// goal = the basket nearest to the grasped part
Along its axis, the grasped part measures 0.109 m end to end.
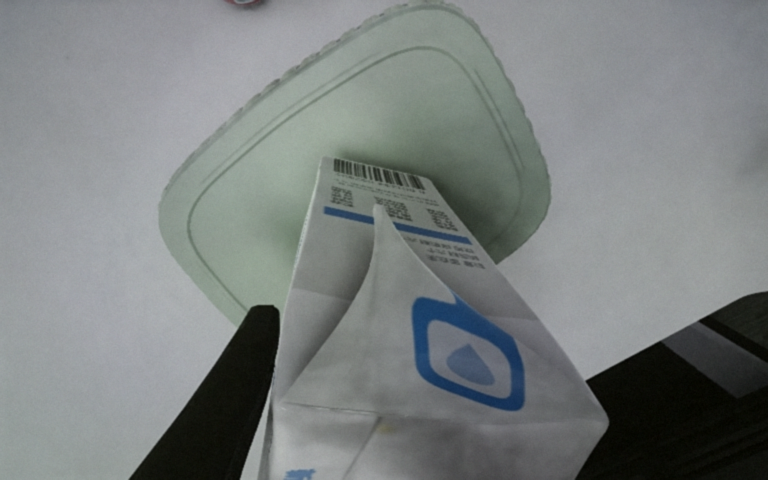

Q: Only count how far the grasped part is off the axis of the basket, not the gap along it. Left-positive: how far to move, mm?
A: 4.6 mm

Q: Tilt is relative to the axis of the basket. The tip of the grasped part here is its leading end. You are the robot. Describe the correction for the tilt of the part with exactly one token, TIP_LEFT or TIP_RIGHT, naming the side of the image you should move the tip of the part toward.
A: TIP_RIGHT

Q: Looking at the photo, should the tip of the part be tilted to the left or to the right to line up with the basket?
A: To the right.

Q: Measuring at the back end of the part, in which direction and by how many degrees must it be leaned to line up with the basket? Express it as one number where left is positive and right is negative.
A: +7°

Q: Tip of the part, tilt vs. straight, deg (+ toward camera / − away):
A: 7°

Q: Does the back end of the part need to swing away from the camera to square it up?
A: No

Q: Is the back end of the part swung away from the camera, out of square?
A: Yes

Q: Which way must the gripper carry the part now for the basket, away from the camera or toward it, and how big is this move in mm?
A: Toward the camera, 3.1 mm.

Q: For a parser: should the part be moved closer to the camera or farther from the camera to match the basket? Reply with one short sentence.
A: It should be moved closer to the camera.

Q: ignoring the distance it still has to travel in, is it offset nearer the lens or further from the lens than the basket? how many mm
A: further from the lens, 3.1 mm
